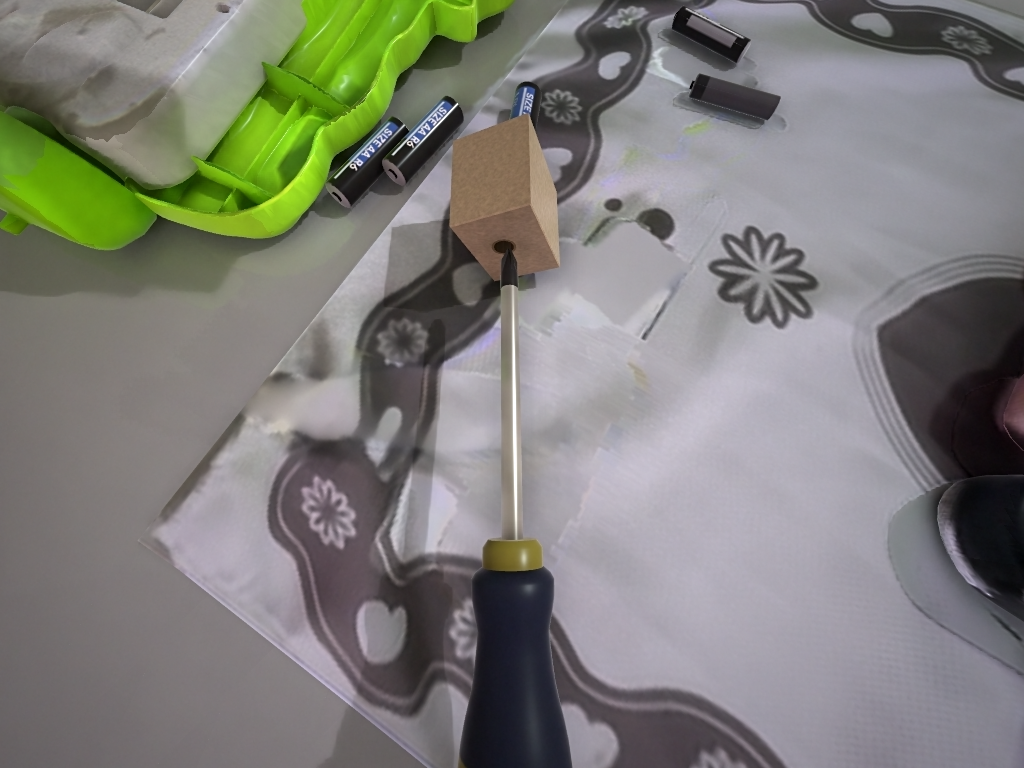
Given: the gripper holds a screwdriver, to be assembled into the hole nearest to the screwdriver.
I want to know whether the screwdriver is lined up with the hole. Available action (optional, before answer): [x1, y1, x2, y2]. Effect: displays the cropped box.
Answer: [450, 170, 580, 300]
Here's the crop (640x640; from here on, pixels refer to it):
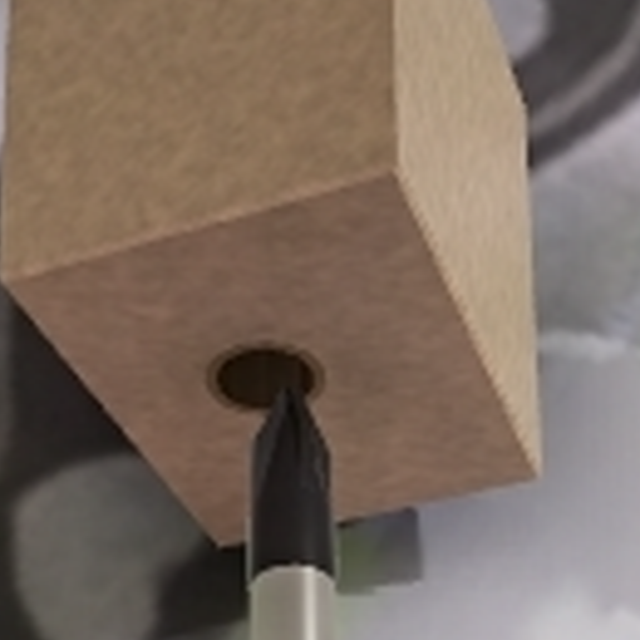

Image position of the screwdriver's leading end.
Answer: (290, 392)

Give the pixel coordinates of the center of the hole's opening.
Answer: (265, 379)

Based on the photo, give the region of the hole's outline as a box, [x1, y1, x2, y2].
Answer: [216, 349, 313, 409]

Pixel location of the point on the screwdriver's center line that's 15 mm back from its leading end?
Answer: (292, 565)

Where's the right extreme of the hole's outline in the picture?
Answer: (315, 380)

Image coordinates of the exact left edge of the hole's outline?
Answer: (215, 379)

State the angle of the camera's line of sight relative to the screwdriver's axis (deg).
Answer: 52°

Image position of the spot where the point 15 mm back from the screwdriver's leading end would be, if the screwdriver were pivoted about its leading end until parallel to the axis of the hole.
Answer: (291, 571)

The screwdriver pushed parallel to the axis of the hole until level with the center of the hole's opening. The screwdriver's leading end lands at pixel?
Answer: (290, 307)

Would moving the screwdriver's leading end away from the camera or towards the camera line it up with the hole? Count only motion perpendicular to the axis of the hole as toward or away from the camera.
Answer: Away

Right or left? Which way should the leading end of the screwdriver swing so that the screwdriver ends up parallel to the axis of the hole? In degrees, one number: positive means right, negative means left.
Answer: 0

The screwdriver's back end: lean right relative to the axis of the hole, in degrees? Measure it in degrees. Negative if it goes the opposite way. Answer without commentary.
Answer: 0

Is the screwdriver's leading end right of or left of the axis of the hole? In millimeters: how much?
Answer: Right, 2.0 mm

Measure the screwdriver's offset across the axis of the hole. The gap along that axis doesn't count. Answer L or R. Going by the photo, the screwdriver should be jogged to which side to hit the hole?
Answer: L
